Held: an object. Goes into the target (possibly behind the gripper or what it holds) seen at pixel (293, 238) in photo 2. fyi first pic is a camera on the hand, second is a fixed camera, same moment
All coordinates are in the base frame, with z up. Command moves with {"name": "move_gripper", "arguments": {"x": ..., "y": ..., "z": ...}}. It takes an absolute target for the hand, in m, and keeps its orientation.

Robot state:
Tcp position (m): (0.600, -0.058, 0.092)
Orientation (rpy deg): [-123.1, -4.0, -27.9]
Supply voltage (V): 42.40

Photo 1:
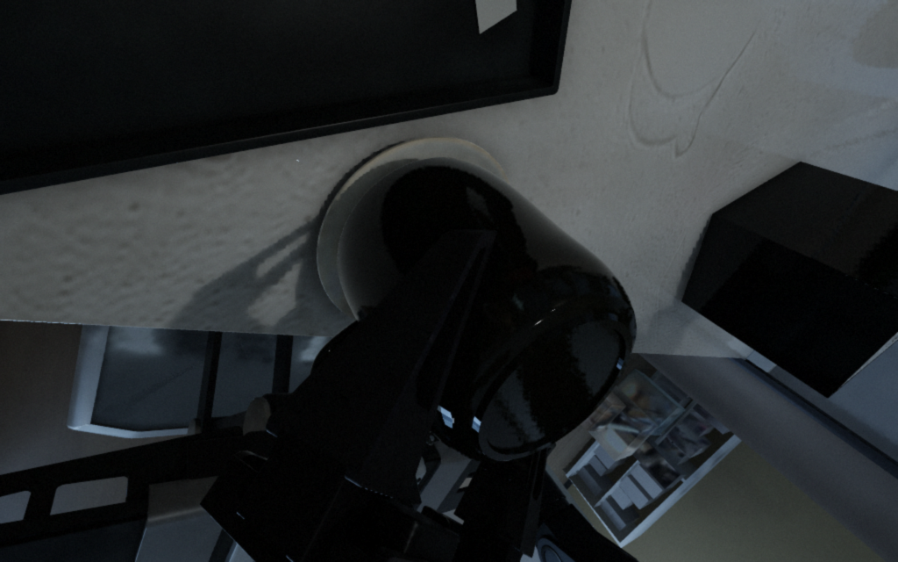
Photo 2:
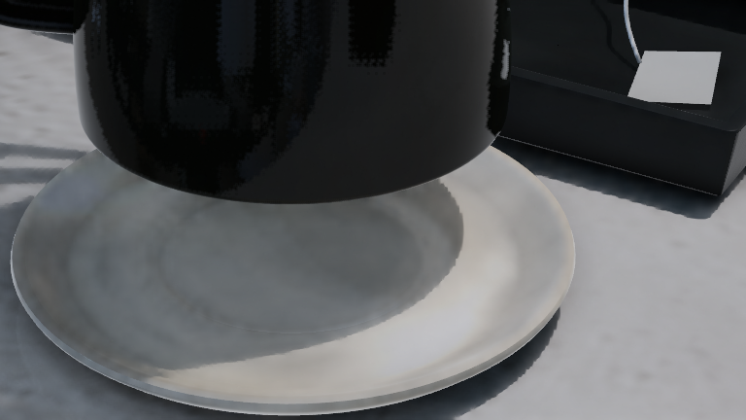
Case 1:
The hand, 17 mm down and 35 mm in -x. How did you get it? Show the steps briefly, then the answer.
Now at (0.600, -0.058, 0.092)
Move by (-0.035, 0.000, -0.017)
x: 0.600 - 0.035 = 0.565
y: -0.058 + 0.000 = -0.058
z: 0.092 - 0.017 = 0.075
Answer: {"name": "move_gripper", "arguments": {"x": 0.565, "y": -0.058, "z": 0.075}}
